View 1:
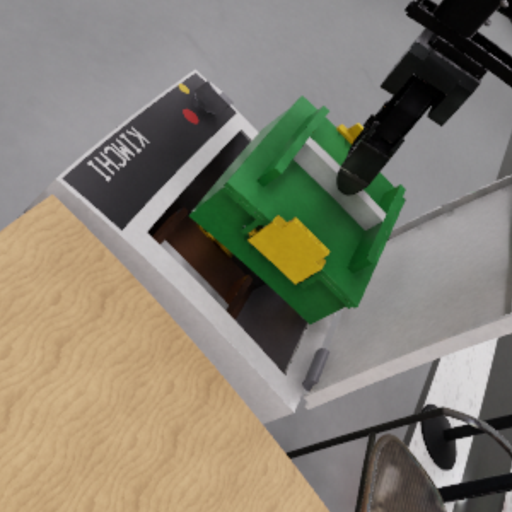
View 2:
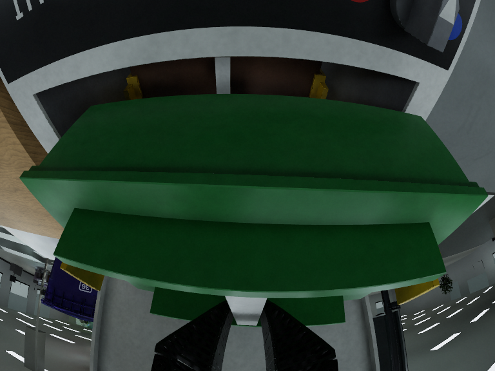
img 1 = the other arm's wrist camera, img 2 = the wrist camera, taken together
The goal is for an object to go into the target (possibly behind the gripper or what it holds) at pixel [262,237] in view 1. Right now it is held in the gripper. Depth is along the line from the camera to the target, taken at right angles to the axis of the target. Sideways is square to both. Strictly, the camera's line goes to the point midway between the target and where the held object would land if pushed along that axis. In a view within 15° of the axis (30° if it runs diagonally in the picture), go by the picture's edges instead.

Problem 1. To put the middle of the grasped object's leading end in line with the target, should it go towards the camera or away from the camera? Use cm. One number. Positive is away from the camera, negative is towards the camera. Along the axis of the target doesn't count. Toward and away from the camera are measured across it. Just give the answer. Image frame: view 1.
-2.15

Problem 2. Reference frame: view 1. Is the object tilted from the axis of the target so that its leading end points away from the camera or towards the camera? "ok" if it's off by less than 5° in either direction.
Away

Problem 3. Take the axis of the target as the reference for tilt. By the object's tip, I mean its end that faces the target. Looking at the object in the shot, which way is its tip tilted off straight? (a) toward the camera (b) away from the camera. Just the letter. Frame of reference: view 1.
b

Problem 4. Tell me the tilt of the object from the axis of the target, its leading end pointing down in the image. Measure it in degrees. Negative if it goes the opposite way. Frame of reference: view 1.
4

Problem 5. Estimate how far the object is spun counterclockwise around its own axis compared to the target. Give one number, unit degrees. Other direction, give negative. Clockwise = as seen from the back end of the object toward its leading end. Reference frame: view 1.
1

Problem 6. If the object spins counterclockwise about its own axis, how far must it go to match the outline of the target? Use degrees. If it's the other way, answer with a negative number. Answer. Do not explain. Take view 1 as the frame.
-1

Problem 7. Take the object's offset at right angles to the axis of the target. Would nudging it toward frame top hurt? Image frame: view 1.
Yes
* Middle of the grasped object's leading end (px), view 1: (285, 218)
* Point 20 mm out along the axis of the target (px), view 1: (278, 228)
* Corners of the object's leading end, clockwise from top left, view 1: (261, 129), (360, 224), (309, 325), (188, 216)
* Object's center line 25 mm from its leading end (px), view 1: (303, 206)
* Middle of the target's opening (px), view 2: (222, 169)
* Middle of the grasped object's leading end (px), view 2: (252, 192)
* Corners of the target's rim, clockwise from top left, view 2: (32, 94), (420, 82), (337, 217), (122, 220)
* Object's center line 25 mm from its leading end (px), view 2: (251, 222)
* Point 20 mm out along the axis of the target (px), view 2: (221, 191)
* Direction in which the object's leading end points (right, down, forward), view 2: [0.05, -0.75, 0.66]
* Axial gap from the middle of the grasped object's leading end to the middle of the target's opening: 2.14 cm
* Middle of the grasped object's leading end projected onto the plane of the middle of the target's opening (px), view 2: (251, 169)
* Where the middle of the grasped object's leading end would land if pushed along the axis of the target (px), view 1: (268, 227)
